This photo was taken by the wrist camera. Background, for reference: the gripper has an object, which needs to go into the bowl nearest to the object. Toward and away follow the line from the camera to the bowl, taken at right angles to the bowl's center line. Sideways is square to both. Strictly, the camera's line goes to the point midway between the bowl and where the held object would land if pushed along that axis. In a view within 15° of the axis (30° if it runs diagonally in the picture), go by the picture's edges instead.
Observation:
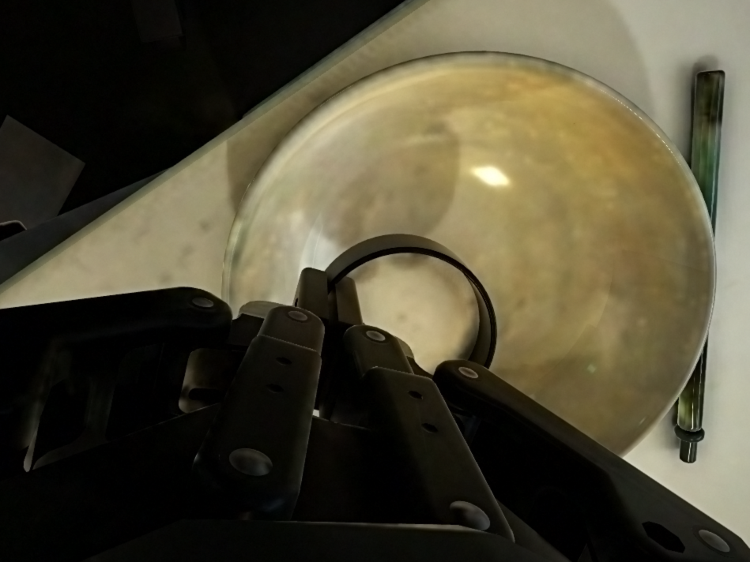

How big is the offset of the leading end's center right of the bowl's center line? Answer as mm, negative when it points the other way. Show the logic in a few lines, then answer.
Leading end at (395, 320), bowl at (463, 312)
Gap along the axis ≈ 2.0 mm
Pushed straight in, it lands at (394, 317)
Its miss has a component of 65.7 px left
Scale that way ≈ 3.52 px/mm
Offset = 65.7 / 3.52 = 18.7 mm
Answer: -18.7
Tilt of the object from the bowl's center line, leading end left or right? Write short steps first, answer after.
Leading end at (395, 320)
10 mm back along its center line: (401, 333)
If it were straight, that would be at (398, 334)
The difference has a component of 2.5 px right
At about 3.74 px/mm, that's 2.5 / 3.74 = 0.7 mm
Its rear end leans asin(0.7 / 10) = 4° that way, so its leading end points left
Answer: Left
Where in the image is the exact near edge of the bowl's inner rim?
(378, 84)
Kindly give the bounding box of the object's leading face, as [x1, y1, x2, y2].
[306, 233, 482, 400]
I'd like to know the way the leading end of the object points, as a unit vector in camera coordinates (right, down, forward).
[-0.09, -0.29, 0.95]
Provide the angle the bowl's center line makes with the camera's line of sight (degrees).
25°
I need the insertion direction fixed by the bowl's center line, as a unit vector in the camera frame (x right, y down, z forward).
[-0.02, -0.30, 0.95]
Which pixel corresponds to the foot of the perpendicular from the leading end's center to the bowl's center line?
(464, 314)
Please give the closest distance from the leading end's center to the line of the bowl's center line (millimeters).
19.5 mm
